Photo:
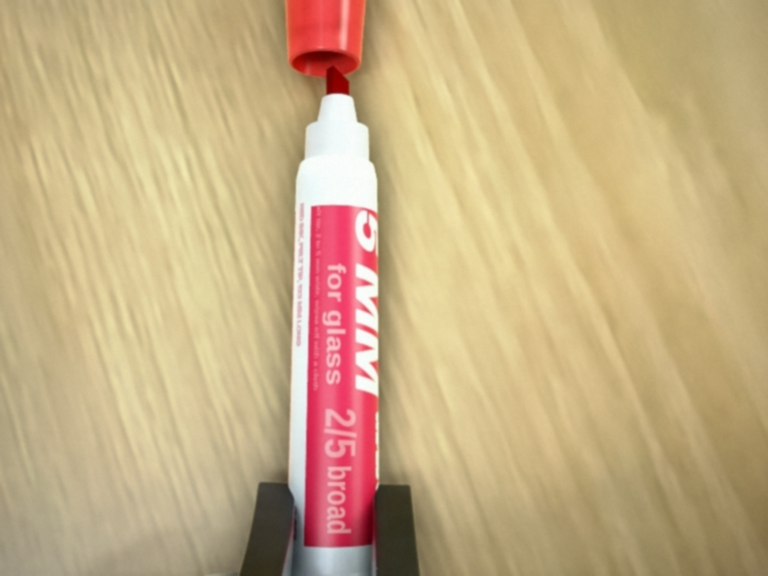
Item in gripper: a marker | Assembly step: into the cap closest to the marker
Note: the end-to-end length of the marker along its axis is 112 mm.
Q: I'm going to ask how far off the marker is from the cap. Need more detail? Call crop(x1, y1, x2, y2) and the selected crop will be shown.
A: crop(200, 0, 400, 200)
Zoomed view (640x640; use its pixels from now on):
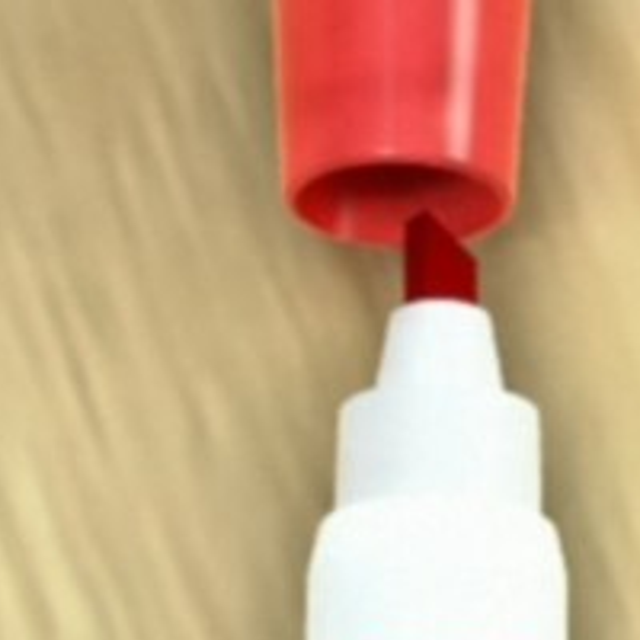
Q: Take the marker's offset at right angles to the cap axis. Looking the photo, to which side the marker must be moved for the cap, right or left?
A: Left
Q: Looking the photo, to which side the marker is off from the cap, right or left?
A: Right
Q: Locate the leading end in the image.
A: [431, 220]
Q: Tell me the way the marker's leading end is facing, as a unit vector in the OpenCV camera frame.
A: [0.00, -0.99, 0.15]
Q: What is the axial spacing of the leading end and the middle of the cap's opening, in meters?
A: 0.0011 m
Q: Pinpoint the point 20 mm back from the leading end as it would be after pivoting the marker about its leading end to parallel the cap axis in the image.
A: [426, 518]
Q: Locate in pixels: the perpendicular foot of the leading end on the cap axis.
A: [397, 220]
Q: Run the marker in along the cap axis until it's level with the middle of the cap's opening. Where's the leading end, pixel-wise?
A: [431, 203]
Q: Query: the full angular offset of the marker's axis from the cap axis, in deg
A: 0°
